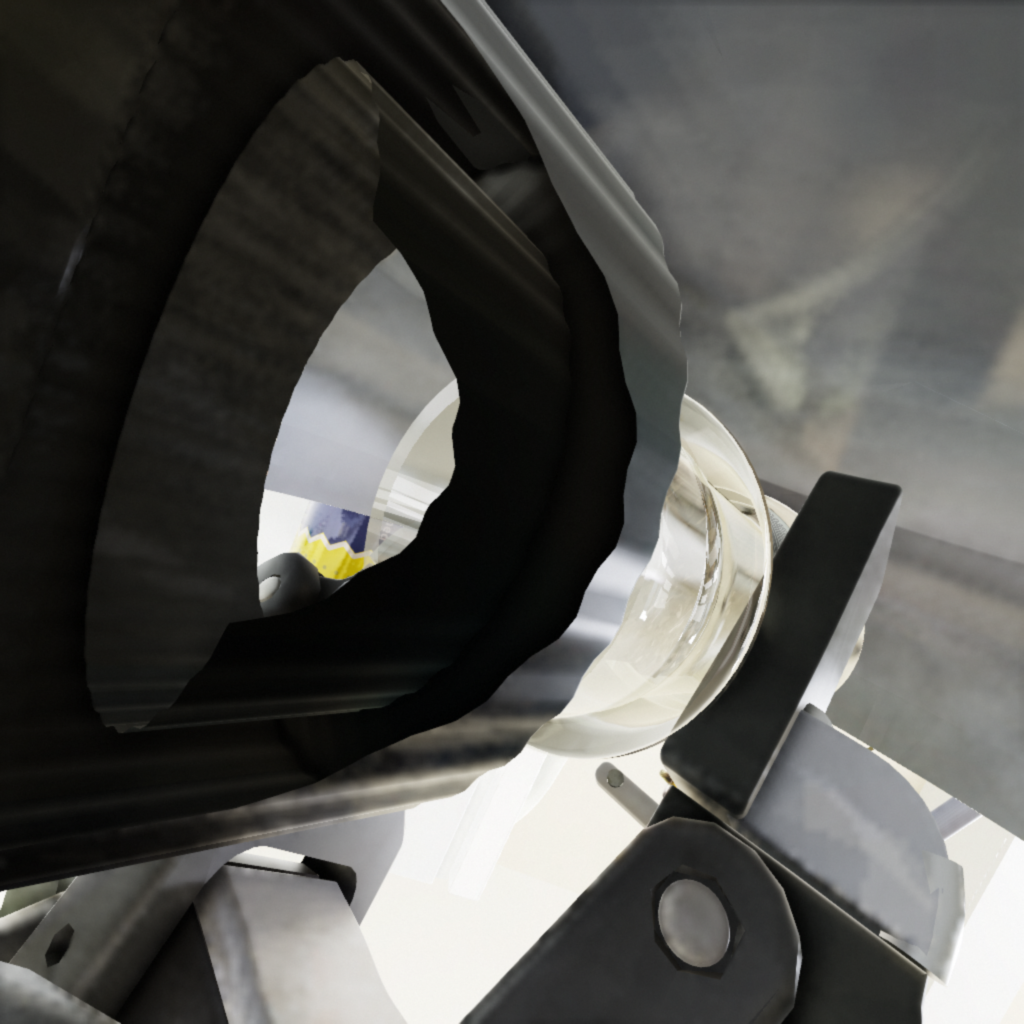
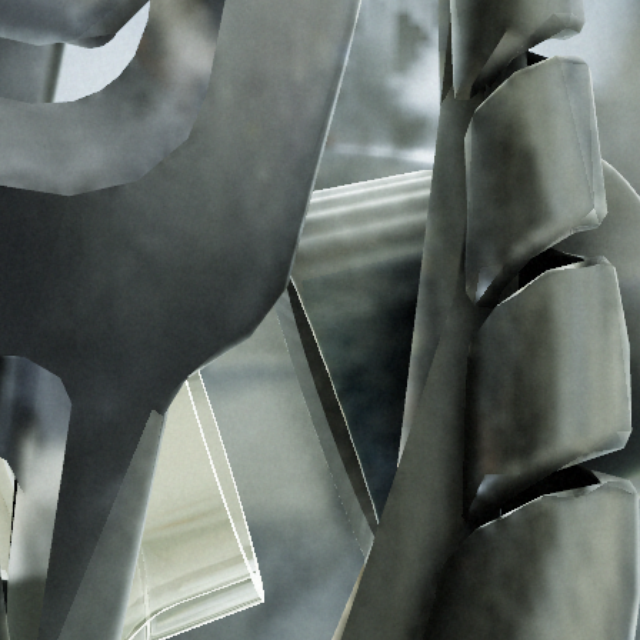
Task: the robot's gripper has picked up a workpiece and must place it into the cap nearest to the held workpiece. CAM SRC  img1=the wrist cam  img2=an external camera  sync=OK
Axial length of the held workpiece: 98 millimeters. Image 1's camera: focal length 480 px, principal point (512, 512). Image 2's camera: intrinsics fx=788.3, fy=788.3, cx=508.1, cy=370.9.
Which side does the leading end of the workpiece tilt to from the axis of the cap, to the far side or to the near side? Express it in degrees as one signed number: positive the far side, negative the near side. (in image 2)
1

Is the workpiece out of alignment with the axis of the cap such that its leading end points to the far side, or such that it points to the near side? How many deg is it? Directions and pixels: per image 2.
Far side, 1°

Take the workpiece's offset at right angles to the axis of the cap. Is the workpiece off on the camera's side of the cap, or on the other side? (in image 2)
the camera's side

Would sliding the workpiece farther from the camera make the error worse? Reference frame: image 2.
No

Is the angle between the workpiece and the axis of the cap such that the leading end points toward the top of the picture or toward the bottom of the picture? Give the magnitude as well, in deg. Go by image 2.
Down, 2°

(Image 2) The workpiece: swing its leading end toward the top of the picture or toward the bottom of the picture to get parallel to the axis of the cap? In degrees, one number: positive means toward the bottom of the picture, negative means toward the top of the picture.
-2
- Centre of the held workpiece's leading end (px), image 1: (475, 522)
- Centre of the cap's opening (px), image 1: (386, 457)
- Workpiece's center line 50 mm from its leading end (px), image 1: (680, 590)
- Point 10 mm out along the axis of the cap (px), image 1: (482, 492)
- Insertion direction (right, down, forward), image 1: [-0.64, -0.22, -0.73]
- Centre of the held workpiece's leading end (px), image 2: (213, 435)
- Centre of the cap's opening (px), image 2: (323, 415)
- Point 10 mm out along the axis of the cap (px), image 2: (226, 449)
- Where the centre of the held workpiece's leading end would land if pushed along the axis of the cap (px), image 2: (319, 399)
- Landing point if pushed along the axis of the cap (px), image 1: (373, 492)
